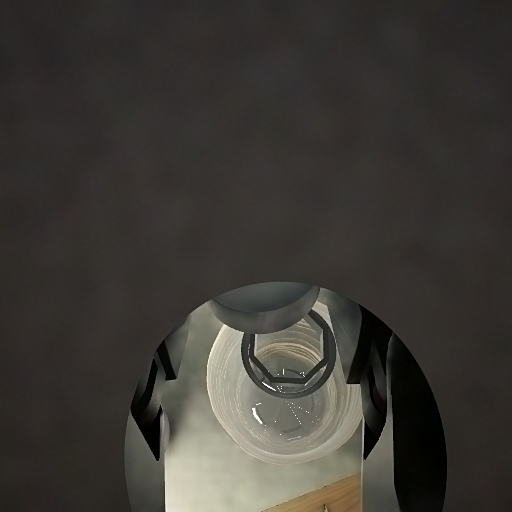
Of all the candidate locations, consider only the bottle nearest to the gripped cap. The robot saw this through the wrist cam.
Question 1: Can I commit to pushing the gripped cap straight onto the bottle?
No. Swing the gripped cap's tail end 8 degrees toward the bottom of the picture, pivoting on its leading end. Shift the gripped cap 0.0064 m right and 0.0109 m toward the bottom of the picture. Then push it straight on.
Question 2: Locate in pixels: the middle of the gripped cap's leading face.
(260, 278)
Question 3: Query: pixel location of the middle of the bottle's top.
(288, 342)
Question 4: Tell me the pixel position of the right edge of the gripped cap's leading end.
(320, 276)
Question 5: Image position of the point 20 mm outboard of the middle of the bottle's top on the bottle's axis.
(290, 322)
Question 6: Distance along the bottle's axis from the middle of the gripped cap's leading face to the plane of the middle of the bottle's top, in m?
Hard to tell from nearly end-on: about 0.0120 to 0.0230 m. A side view would settle it.
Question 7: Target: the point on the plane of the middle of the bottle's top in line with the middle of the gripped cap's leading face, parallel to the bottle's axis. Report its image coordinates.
(264, 303)
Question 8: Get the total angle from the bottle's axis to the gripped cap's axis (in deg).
8
